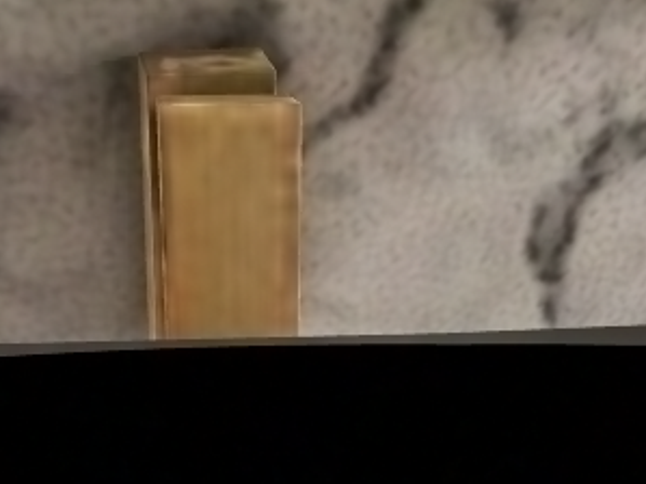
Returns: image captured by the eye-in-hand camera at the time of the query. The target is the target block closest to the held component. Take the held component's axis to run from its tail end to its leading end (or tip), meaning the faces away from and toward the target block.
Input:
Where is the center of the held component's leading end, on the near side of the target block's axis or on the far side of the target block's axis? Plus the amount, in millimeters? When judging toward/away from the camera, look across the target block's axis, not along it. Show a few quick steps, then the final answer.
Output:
Leading end at (225, 288), target block at (212, 251)
Gap along the axis ≈ 12.2 mm
Pushed straight on, it lands at (215, 259)
Its miss has a component of 8.5 px to the far side
Scale that way ≈ 4.26 px/mm
Offset = 8.5 / 4.26 = 2.0 mm
Answer: 2.0 mm to the far side
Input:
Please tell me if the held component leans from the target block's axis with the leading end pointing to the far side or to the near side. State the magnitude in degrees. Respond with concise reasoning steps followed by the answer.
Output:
Leading end at (225, 288)
10 mm back along its center line: (231, 303)
If it were straight, that would be at (235, 314)
The difference has a component of 10.5 px to the near side
At about 4.48 px/mm, that's 10.5 / 4.48 = 2.3 mm
Its tail end leans asin(2.3 / 10) = 13° that way, so its leading end points to the far side
Answer: 13 deg to the far side
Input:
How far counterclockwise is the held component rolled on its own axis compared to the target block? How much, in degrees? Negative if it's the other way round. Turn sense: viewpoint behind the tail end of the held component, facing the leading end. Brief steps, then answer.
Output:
Across its leading end, its midline runs from (163, 290) to (287, 285)
Matched to the target block, that would run from (163, 291) to (287, 285)
So it's rolled about 1° clockwise
Answer: -1
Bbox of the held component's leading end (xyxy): [155, 93, 288, 460]
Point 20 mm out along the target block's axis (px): (230, 299)
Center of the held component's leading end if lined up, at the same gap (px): (223, 279)
